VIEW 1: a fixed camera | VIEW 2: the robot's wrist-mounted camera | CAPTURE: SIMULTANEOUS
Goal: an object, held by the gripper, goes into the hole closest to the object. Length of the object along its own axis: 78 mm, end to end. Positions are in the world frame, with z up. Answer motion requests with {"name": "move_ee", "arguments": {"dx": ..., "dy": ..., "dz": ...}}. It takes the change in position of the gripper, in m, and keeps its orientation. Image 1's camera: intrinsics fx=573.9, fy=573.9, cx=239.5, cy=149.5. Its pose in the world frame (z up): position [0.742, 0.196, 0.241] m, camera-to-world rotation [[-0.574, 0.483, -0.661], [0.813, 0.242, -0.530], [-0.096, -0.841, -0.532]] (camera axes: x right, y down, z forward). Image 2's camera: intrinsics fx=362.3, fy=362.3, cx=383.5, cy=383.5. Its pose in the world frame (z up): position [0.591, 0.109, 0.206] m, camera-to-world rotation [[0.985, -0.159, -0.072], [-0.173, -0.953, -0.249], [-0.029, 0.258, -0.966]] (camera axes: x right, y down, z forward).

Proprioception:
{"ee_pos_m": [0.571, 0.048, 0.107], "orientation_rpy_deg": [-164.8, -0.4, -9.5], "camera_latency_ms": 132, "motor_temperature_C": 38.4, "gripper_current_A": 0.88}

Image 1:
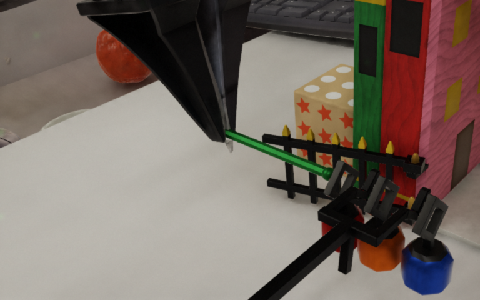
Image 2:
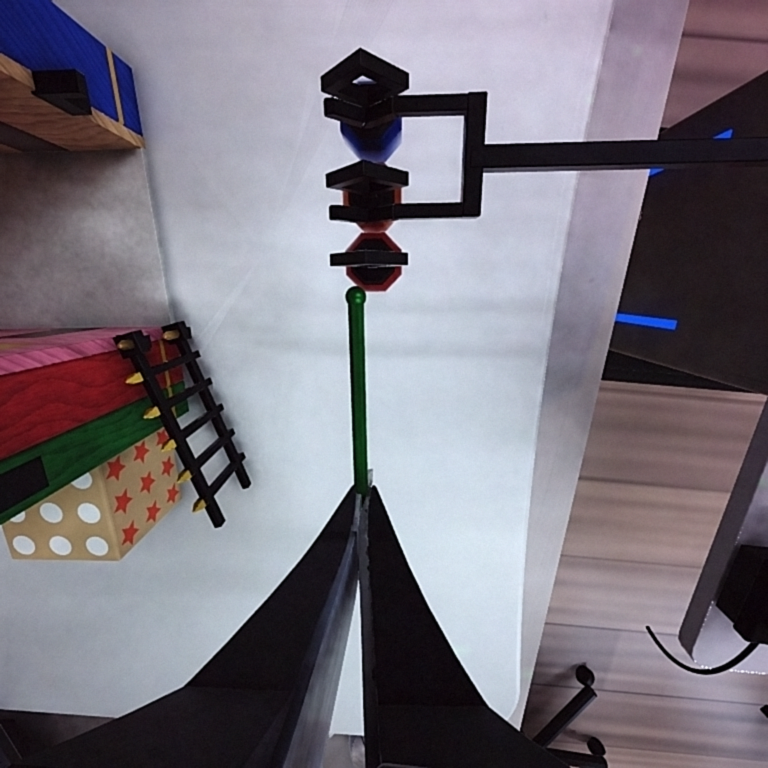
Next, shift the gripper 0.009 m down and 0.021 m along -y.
{"name": "move_ee", "arguments": {"dx": 0.000, "dy": -0.021, "dz": -0.009}}
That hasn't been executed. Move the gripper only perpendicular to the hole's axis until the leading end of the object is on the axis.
{"name": "move_ee", "arguments": {"dx": 0.004, "dy": -0.001, "dz": 0.002}}
